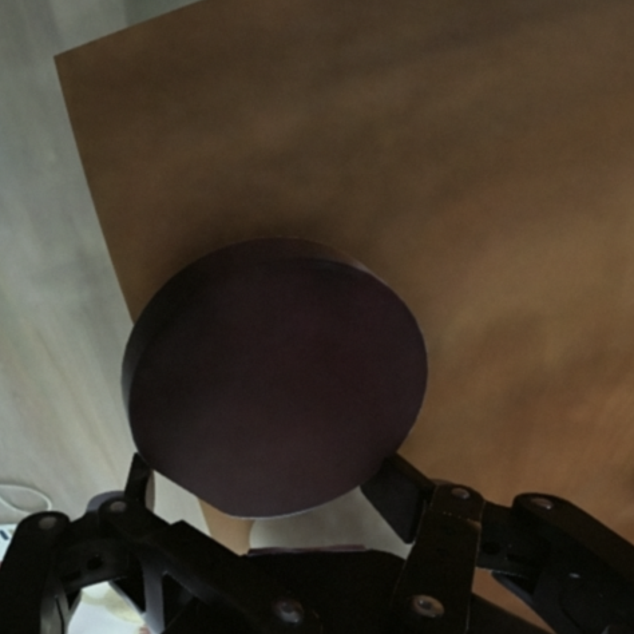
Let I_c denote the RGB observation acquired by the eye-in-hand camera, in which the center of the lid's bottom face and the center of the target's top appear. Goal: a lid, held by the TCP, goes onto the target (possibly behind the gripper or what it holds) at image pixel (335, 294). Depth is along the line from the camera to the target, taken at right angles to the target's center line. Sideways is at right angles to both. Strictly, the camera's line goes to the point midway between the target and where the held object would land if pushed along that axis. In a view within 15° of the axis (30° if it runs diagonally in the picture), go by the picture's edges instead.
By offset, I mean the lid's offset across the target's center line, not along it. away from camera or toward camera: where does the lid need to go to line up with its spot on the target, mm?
toward camera, 5 mm

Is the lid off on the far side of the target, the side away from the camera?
Yes

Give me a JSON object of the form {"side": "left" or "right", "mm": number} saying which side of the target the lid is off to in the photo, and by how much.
{"side": "left", "mm": 38}

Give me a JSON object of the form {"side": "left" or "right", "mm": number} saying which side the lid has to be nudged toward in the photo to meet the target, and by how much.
{"side": "right", "mm": 38}

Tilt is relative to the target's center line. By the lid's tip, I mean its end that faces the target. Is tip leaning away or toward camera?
toward
